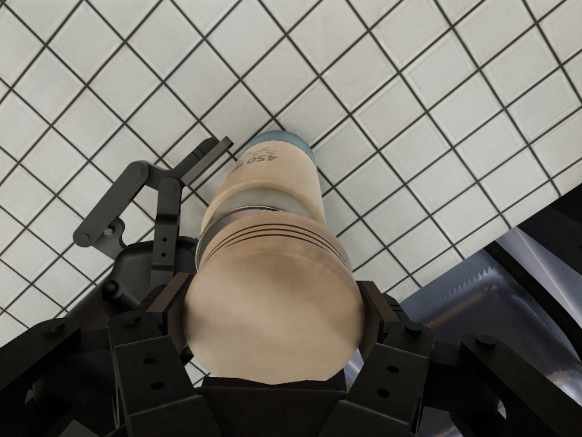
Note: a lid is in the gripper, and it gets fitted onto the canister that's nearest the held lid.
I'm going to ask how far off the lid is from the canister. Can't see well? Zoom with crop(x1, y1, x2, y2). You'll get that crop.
crop(150, 130, 440, 420)
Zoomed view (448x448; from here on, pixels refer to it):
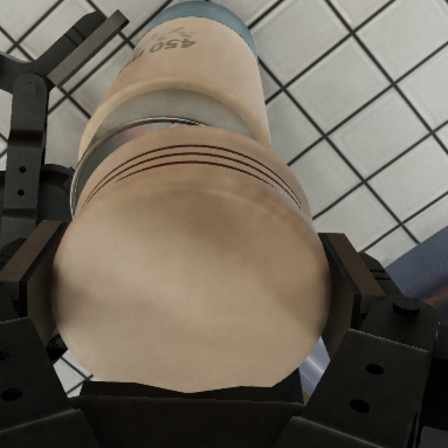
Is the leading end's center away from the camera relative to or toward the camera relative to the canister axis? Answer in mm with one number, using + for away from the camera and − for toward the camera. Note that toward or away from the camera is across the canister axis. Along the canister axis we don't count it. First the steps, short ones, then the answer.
Leading end at (194, 234), canister at (168, 209)
Gap along the axis ≈ 8.3 mm
Pushed straight on, it lands at (195, 219)
Its miss has a component of 5.5 px away from the camera
Scale that way ≈ 3.05 px/mm
Offset = 5.5 / 3.05 = 1.8 mm
Answer: 1.8
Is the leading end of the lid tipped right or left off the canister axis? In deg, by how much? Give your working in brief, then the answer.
Leading end at (194, 234)
30 mm back along its center line: (191, 305)
If it were straight, that would be at (186, 305)
The difference has a component of 4.7 px right
At about 4.41 px/mm, that's 4.7 / 4.41 = 1.1 mm
Its back end leans asin(1.1 / 30) = 2° that way, so its leading end points left
Answer: 2 degrees left
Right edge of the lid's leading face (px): (309, 249)
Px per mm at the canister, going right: 3.5
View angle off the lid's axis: 32 degrees
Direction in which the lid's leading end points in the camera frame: [-0.02, -0.38, 0.92]
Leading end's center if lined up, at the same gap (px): (165, 224)
